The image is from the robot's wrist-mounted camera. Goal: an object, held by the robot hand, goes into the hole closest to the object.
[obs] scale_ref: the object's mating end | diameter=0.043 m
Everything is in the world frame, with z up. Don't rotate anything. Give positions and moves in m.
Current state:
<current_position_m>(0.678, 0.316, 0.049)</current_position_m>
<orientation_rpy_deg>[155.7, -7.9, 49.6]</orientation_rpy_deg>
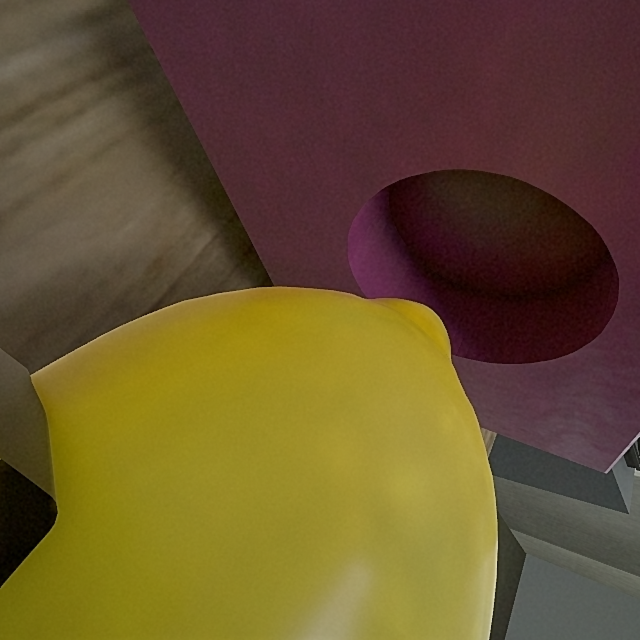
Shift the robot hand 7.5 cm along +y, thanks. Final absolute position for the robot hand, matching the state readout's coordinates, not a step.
(0.678, 0.391, 0.049)
